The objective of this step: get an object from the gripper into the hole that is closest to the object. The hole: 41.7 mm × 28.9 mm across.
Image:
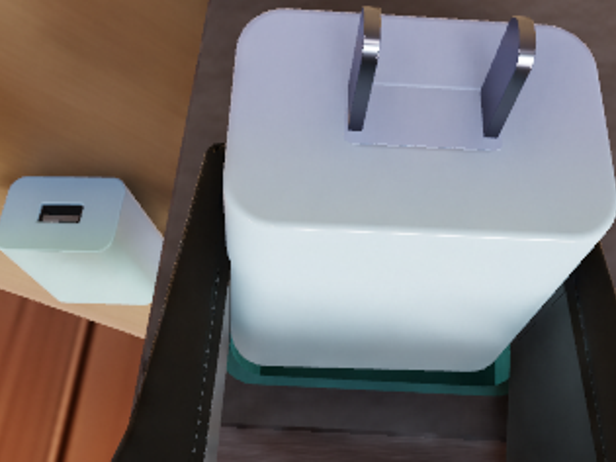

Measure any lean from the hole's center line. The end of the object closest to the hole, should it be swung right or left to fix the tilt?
It should be swung right.
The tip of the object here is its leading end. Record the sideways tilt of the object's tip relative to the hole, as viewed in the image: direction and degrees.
Left, 7°
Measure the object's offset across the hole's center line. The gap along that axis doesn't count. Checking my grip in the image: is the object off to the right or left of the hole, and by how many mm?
Left, 1.3 mm
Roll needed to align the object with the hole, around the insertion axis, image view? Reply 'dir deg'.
cw 3
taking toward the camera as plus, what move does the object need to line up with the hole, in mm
-3.8 mm
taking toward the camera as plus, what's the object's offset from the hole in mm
+3.8 mm
